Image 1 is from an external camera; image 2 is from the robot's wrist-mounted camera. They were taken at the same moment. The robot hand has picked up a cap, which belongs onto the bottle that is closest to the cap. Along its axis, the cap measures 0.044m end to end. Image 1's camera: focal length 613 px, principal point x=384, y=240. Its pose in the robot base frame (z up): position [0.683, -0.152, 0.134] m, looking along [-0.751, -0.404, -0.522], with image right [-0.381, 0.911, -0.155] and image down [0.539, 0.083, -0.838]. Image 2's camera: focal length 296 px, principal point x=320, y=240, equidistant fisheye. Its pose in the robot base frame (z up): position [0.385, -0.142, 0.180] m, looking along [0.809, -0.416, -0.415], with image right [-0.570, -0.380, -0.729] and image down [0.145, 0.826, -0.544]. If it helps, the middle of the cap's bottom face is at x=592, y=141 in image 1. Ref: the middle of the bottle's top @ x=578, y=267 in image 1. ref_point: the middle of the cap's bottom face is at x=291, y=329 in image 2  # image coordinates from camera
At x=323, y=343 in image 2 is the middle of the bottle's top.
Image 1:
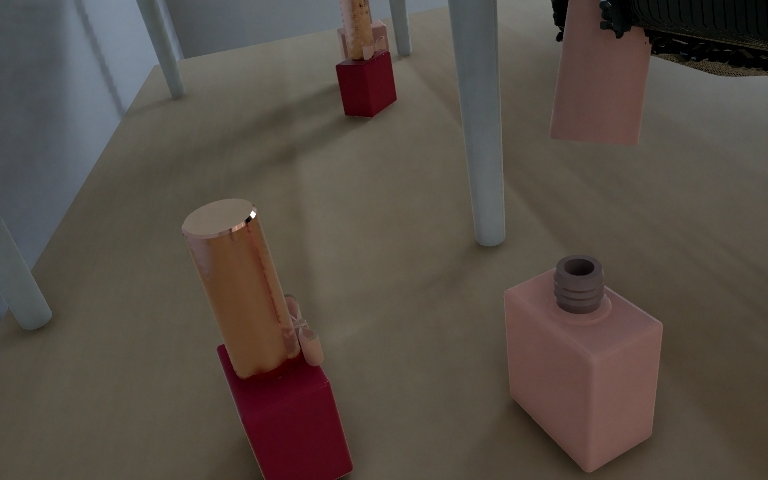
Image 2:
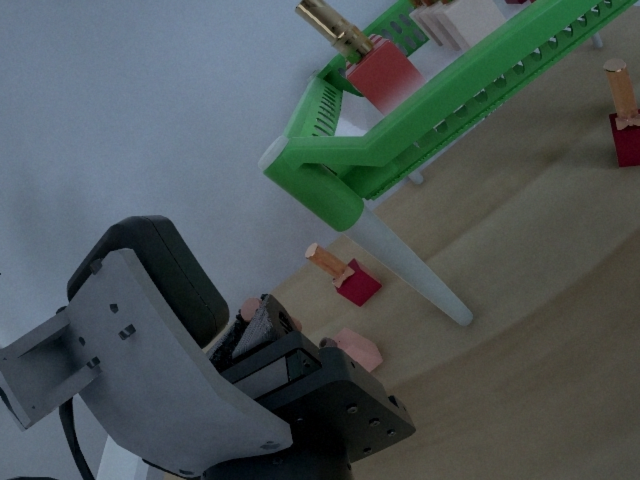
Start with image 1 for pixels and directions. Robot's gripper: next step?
Swing the cap's tail end 7° left and 23° to the near side, pivoting on its leading end. Shift the cap 2.3 mm left. Then push it straight on.
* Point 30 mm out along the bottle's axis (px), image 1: x=580, y=145
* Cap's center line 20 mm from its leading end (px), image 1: x=606, y=37
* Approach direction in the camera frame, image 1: [0.16, 0.84, 0.52]
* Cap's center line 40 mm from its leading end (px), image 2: x=254, y=311
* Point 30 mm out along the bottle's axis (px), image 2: x=292, y=327
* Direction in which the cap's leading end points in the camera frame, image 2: [0.46, 0.50, 0.73]
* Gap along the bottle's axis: 30.5 mm
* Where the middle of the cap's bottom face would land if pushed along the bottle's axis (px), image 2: x=323, y=346
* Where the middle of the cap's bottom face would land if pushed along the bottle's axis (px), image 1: x=589, y=265

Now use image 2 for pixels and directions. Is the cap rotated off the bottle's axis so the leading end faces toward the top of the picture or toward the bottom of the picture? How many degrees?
Up, 1°
